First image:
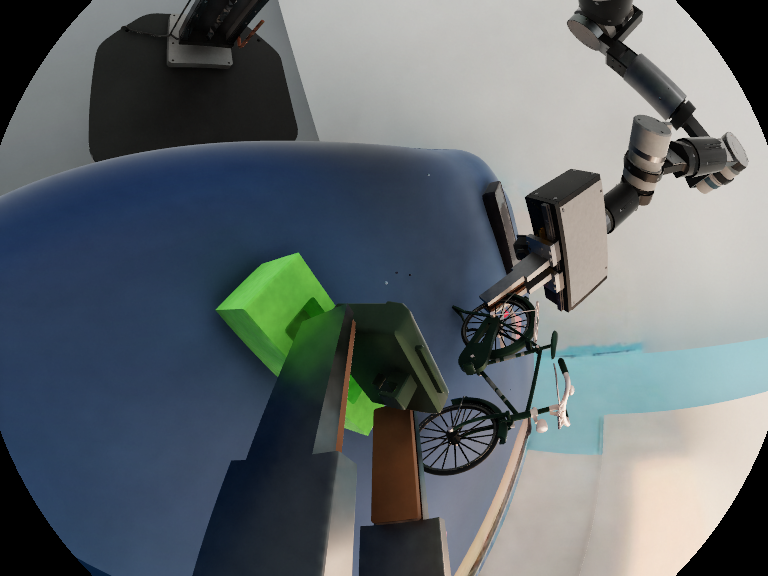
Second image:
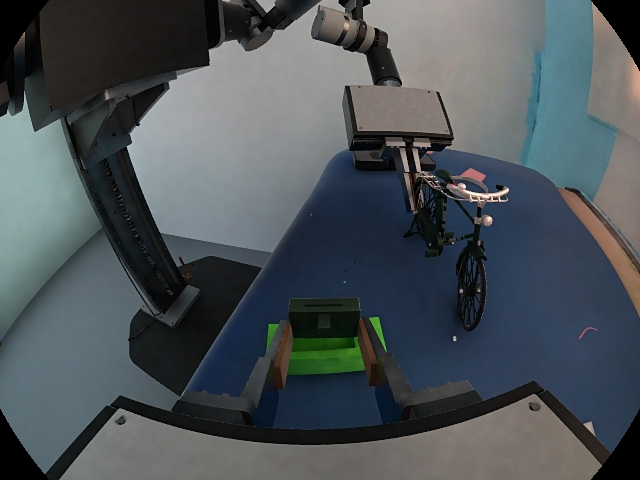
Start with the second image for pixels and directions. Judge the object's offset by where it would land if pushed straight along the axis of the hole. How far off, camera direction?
2.0 mm too far from the camera.

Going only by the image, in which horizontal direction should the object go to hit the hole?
Leftward

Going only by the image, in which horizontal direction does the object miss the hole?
Rightward

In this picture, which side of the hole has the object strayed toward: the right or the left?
It has strayed toward the right.

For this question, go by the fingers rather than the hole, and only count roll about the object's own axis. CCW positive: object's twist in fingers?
-1.7°

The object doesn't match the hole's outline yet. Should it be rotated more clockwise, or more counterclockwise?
It should be rotated more counterclockwise.

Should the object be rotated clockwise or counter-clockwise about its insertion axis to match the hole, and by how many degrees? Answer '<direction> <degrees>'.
counter-clockwise 3.5

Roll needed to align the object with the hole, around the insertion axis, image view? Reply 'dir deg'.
ccw 3.5
